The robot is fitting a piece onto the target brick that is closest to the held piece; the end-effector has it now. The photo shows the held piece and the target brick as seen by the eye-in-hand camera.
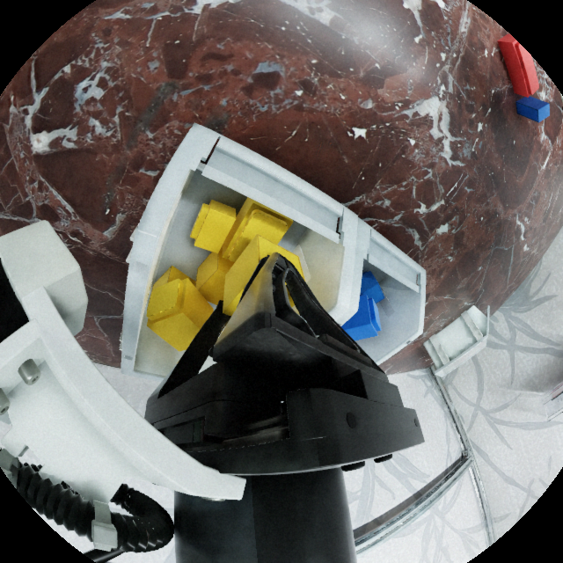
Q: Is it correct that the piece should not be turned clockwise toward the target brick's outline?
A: Yes
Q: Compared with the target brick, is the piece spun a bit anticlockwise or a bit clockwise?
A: clockwise
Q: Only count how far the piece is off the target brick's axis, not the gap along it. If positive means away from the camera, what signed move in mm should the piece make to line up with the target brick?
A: -6 mm
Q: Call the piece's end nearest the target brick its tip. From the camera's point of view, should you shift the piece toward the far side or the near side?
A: The near side
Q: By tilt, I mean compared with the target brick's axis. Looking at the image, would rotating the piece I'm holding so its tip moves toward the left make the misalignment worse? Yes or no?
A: No
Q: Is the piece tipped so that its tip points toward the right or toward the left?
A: Its tip points toward the right.
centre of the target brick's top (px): (257, 243)
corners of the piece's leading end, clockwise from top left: (256, 233), (299, 256), (264, 292), (225, 275)
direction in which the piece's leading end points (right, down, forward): [-0.11, -0.70, 0.71]
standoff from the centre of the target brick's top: 1.7 cm
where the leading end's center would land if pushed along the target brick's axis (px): (258, 250)
